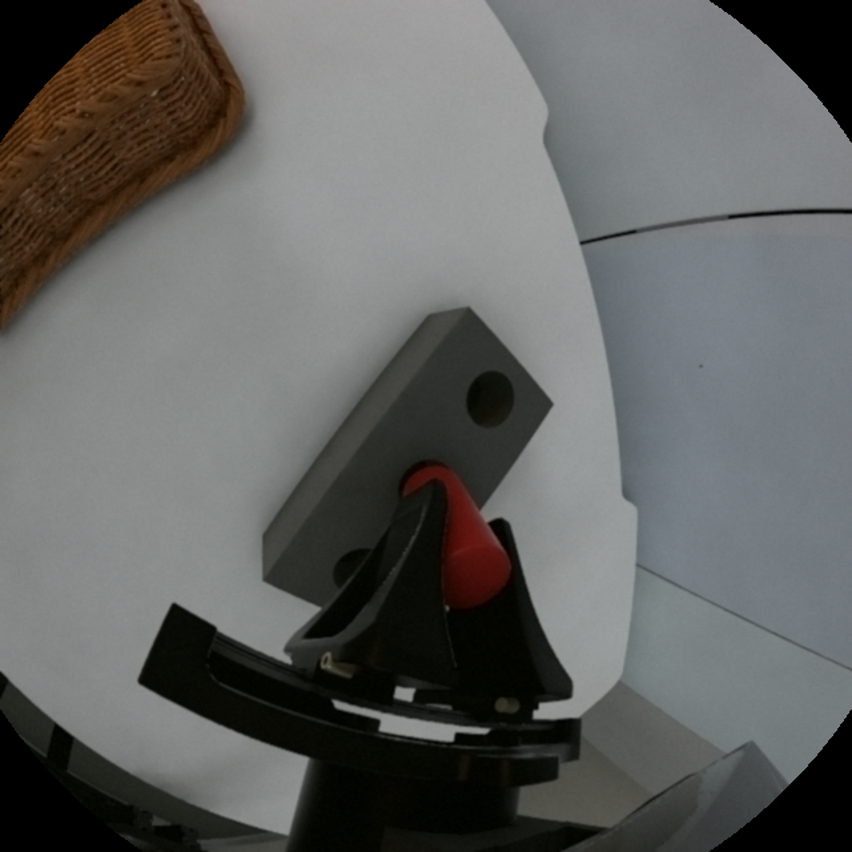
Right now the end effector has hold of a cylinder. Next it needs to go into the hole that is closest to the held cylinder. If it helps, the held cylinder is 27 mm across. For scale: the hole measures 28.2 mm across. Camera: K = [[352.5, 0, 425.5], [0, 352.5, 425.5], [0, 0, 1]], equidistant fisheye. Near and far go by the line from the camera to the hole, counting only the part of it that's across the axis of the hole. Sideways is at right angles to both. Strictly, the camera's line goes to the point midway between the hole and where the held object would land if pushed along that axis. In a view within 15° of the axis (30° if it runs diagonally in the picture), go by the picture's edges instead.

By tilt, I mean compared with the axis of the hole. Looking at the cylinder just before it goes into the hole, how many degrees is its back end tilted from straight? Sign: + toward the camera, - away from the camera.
+5°

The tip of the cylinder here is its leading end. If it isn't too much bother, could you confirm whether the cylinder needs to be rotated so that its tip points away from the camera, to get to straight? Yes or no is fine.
No

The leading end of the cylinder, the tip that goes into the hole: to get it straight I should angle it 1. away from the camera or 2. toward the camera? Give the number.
2

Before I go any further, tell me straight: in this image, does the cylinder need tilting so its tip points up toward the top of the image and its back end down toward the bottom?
No
